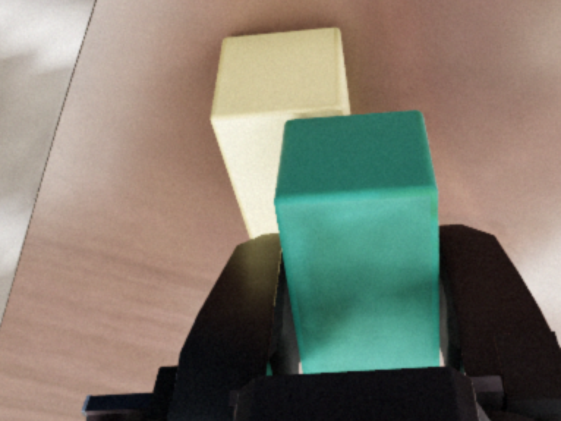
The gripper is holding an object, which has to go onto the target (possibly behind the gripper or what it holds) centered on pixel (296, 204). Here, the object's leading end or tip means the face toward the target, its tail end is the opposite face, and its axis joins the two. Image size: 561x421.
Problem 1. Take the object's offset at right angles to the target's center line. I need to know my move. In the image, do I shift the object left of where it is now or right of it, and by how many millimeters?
Left of it, 16 mm
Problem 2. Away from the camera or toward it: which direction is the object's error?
Toward the camera.
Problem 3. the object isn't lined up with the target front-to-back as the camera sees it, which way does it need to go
back, away from the camera
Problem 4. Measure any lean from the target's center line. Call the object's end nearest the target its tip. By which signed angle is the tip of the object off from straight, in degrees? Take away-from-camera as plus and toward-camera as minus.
+14°
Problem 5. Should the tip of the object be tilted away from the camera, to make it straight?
No
